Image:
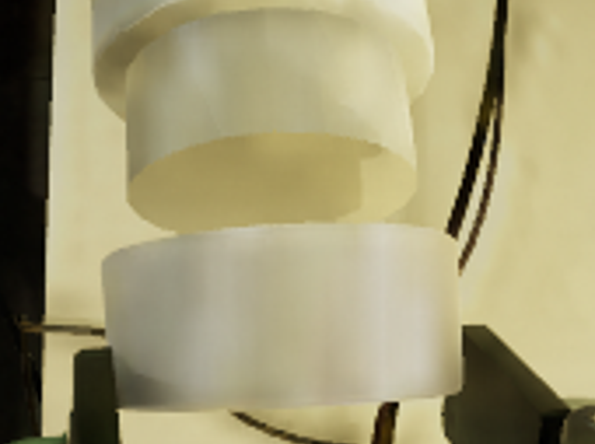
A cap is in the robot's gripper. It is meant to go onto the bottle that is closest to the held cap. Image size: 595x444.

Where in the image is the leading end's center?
(278,248)
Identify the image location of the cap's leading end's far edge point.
(279,267)
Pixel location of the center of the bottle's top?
(273,195)
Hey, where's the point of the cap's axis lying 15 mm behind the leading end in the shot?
(283,335)
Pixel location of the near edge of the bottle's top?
(269,131)
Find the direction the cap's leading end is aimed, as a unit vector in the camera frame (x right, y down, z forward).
[-0.05, -1.00, 0.04]
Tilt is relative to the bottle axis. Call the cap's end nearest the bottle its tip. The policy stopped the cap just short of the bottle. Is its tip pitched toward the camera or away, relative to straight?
Its tip is pitched toward the camera.
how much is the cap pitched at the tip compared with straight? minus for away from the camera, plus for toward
+12°
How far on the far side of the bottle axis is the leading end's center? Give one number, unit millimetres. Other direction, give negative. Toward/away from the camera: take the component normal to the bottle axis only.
-11
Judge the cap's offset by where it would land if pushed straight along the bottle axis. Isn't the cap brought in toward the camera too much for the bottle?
Yes
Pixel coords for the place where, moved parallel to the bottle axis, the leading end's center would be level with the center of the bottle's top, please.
(273,171)
